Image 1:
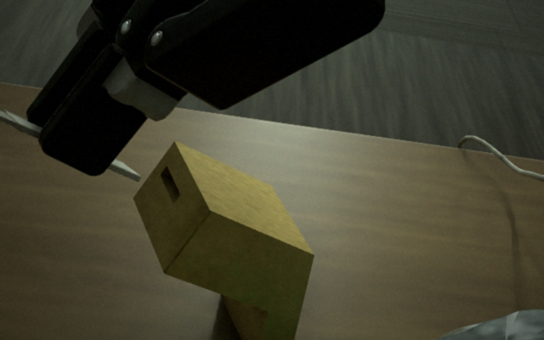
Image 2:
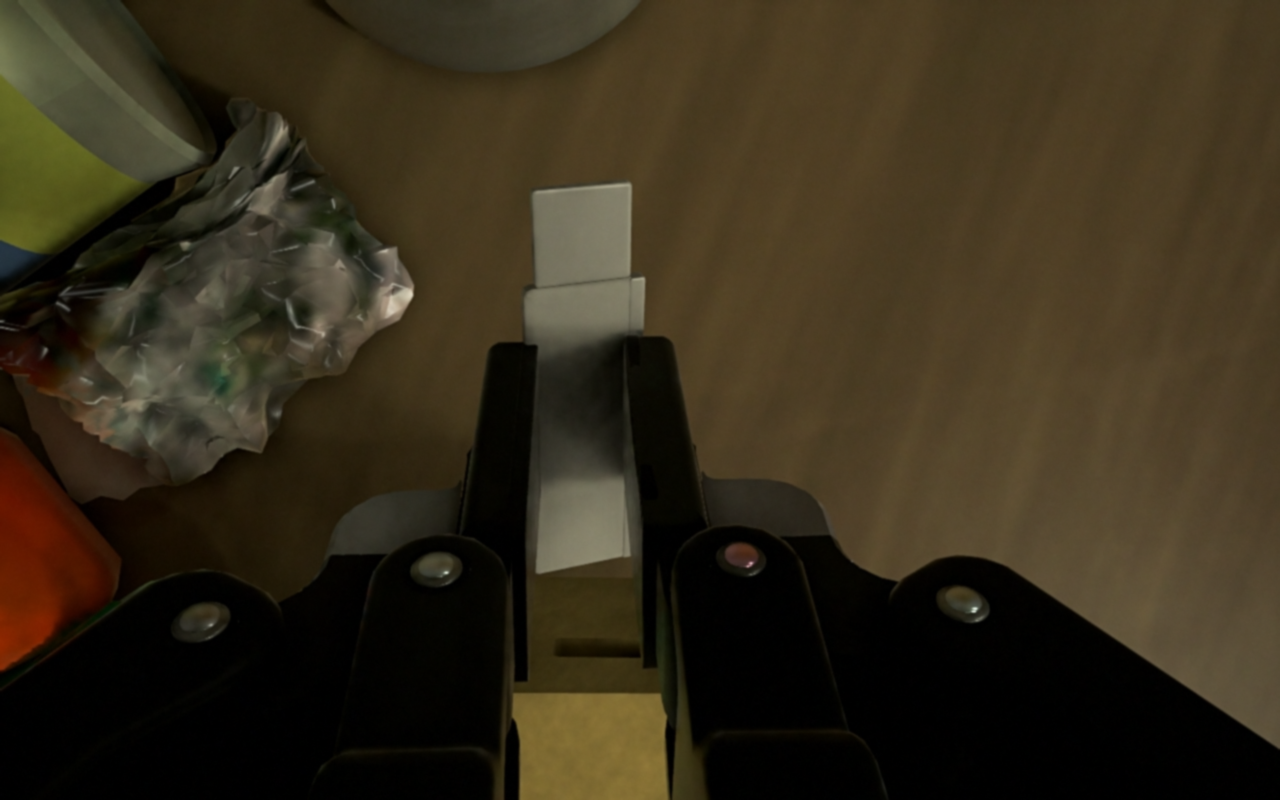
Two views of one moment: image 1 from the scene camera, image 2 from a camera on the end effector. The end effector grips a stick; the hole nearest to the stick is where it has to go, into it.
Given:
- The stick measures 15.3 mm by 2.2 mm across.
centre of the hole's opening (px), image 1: [170, 184]
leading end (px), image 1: [131, 172]
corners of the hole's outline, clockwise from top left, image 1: [166, 165], [180, 194], [173, 204], [159, 174]
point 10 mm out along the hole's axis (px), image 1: [145, 173]
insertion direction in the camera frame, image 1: [0.73, 0.35, 0.58]
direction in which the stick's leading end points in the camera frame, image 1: [0.72, 0.35, 0.60]
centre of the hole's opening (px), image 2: [609, 648]
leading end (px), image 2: [583, 561]
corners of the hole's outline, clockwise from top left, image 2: [553, 637], [665, 638], [667, 658], [552, 657]
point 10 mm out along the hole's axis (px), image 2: [611, 597]
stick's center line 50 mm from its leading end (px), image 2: [582, 232]
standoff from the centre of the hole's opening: 17 mm
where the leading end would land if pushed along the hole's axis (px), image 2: [581, 649]
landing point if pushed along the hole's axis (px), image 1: [174, 190]

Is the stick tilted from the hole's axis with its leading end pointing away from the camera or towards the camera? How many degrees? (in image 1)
away, 1 degree

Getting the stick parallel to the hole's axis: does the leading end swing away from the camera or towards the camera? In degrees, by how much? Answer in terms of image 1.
towards, 1 degree

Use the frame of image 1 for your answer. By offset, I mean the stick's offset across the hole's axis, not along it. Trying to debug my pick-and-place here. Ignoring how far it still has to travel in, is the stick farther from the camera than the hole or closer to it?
Closer

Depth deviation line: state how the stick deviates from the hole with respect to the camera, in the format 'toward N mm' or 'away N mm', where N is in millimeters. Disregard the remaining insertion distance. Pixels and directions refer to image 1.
toward 4 mm

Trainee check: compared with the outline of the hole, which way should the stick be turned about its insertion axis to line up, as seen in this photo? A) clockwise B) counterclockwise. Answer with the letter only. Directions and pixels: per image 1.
A

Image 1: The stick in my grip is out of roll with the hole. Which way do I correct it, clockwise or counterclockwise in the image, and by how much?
Clockwise, by 17°.

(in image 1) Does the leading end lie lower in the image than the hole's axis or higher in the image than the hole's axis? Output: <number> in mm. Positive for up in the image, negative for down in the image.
-1

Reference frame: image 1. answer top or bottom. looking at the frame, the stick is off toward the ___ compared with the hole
bottom

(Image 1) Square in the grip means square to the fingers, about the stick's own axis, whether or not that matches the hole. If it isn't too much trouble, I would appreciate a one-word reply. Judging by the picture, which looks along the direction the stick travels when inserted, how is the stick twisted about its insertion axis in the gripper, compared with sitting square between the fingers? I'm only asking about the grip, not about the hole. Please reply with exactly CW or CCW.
CCW

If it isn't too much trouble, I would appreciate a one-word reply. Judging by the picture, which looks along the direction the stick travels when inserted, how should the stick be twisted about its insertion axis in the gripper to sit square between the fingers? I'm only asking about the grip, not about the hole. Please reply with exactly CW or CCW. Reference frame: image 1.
CW

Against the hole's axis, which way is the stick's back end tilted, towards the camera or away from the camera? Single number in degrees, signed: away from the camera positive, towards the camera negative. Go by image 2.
-1

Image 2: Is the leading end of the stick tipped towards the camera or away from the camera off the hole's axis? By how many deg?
away, 1 degree
